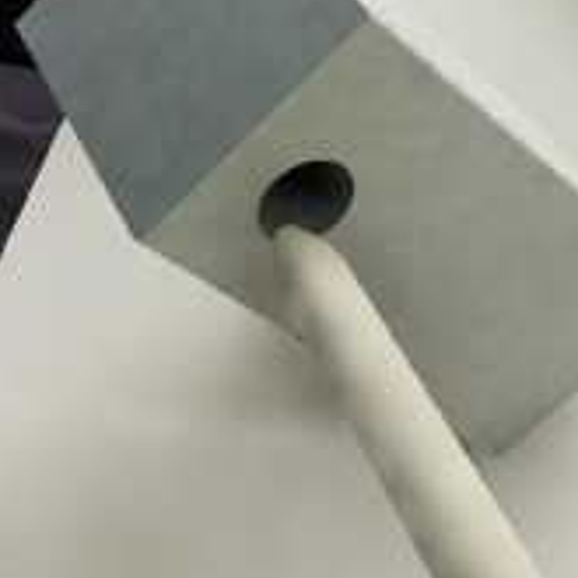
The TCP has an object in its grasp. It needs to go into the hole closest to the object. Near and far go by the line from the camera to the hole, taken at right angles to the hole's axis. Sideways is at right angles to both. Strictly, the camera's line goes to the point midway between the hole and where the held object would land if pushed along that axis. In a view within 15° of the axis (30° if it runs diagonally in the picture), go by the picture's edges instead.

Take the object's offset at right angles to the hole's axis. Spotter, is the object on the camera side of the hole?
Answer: No

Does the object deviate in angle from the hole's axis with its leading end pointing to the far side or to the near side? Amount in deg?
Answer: Far side, 8°

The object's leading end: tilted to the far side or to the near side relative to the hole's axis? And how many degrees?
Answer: Far side, 8°

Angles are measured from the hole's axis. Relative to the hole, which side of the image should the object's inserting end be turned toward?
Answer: Left
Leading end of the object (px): (286, 235)
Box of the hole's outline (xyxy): [256, 159, 355, 243]
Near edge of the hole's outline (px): (285, 172)
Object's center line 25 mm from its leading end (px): (417, 460)
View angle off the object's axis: 41°
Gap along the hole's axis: 0.7 mm
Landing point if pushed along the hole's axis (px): (283, 230)
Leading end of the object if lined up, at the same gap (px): (309, 207)
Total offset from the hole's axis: 3.0 mm
